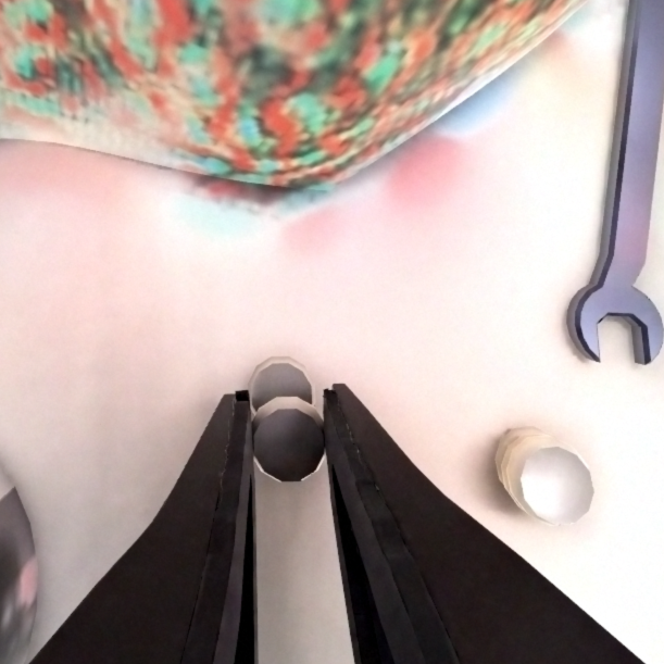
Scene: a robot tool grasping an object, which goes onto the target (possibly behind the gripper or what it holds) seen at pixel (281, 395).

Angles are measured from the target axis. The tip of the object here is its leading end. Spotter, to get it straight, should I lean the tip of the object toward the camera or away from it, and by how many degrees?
Away from the camera, 6°

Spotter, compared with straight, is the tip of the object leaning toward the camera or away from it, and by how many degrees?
Toward the camera, 6°

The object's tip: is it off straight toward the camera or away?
Toward, by 6°.

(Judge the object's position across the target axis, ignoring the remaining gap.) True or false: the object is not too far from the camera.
False

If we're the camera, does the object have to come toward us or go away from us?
toward us
